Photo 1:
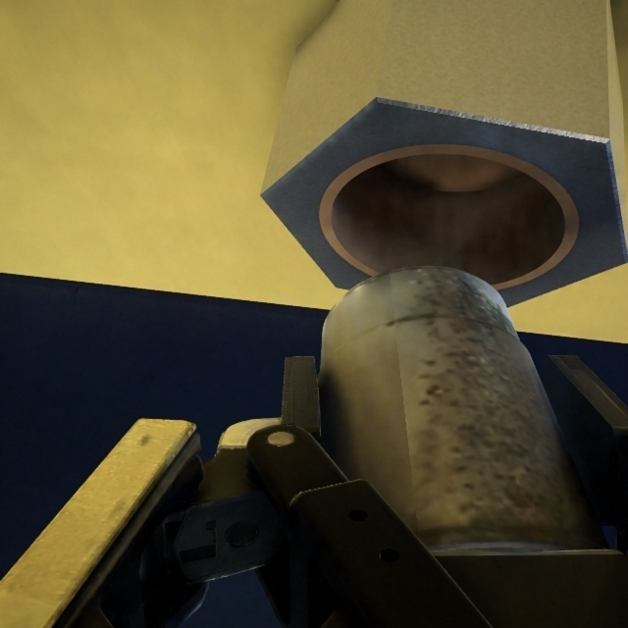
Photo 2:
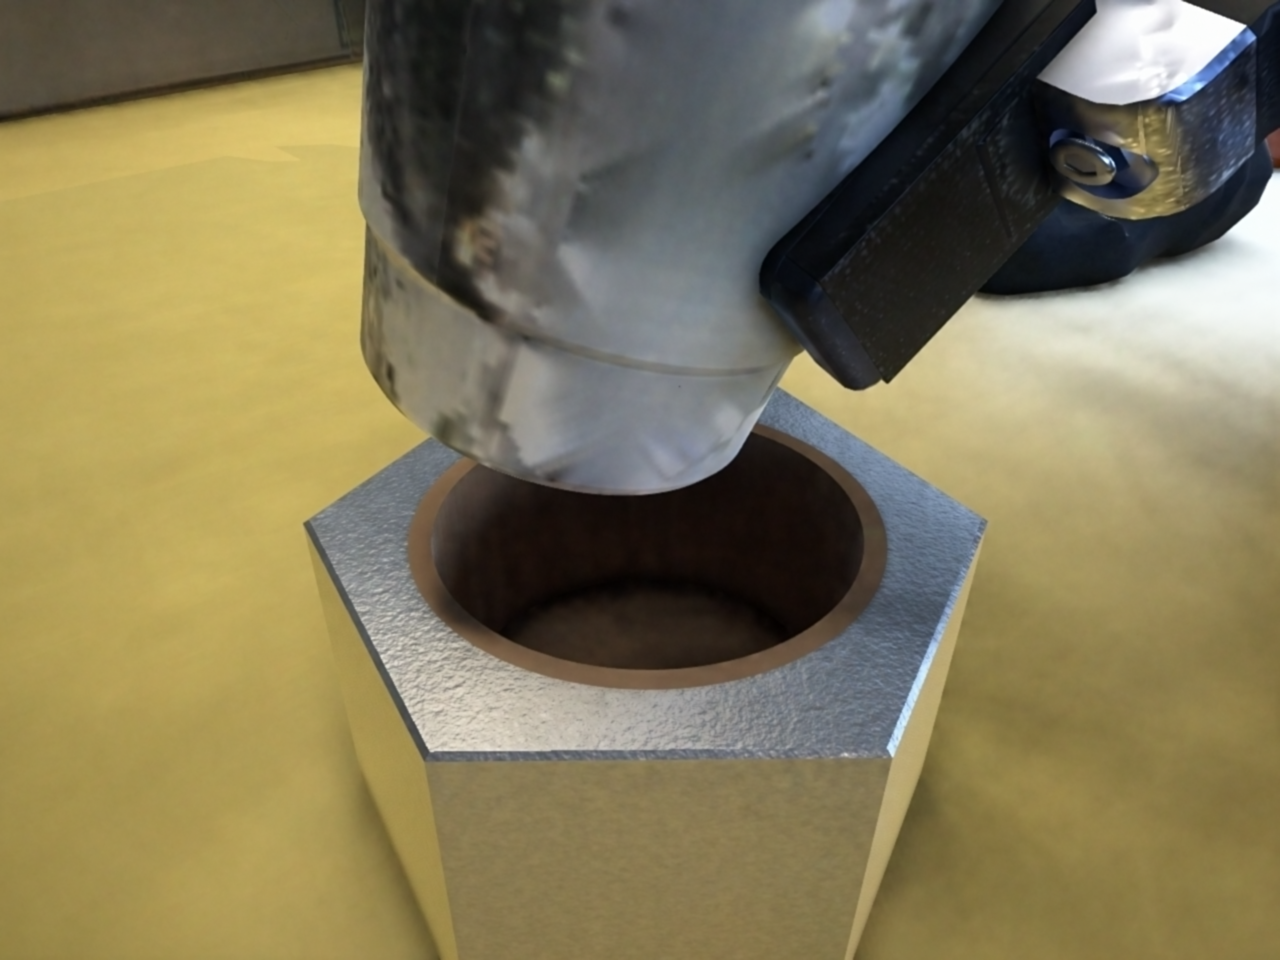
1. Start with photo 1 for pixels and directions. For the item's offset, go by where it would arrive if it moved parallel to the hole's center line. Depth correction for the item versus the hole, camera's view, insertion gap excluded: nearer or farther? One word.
nearer
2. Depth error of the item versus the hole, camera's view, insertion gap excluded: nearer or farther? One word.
farther
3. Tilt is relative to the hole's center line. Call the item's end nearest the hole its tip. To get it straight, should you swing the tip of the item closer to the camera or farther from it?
closer
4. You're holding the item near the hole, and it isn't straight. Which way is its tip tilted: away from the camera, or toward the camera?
away
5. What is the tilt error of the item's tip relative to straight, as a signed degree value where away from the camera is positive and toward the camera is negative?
+12°
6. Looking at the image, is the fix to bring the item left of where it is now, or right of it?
The fix is to bring it right.
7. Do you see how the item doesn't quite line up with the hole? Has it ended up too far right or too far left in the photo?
It's ended up too far left.
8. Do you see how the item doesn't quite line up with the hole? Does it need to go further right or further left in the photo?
It needs to go further right.
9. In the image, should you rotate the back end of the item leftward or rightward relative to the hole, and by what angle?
Leftward, 12°
